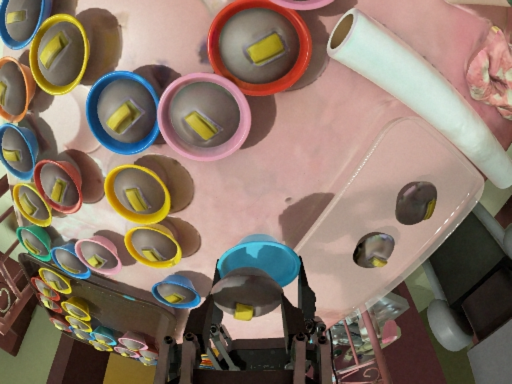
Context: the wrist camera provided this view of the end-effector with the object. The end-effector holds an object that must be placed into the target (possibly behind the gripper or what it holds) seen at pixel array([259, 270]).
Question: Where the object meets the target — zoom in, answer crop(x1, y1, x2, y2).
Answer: crop(170, 180, 330, 340)
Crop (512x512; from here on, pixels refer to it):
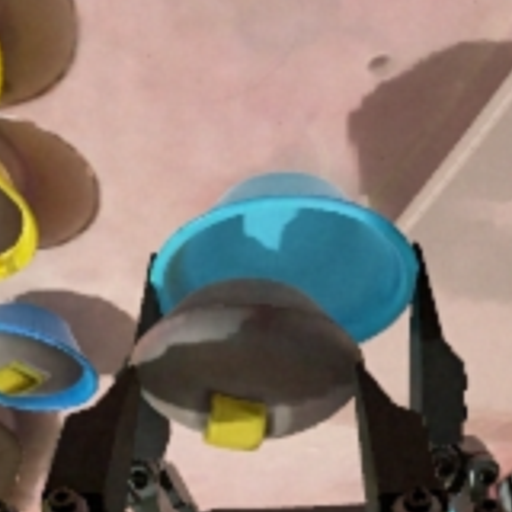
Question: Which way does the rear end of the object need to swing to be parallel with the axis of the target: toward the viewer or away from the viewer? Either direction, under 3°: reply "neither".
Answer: neither
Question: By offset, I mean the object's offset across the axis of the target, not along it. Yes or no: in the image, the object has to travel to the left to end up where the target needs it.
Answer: No
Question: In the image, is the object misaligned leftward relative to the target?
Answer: Yes
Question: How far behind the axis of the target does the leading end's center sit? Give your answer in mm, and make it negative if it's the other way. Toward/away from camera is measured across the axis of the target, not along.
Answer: 4
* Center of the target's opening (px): (286, 290)
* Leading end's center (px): (249, 320)
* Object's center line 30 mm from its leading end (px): (248, 411)
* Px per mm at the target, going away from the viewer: 2.1
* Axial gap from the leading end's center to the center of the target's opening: 7 mm
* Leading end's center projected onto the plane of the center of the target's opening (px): (249, 300)
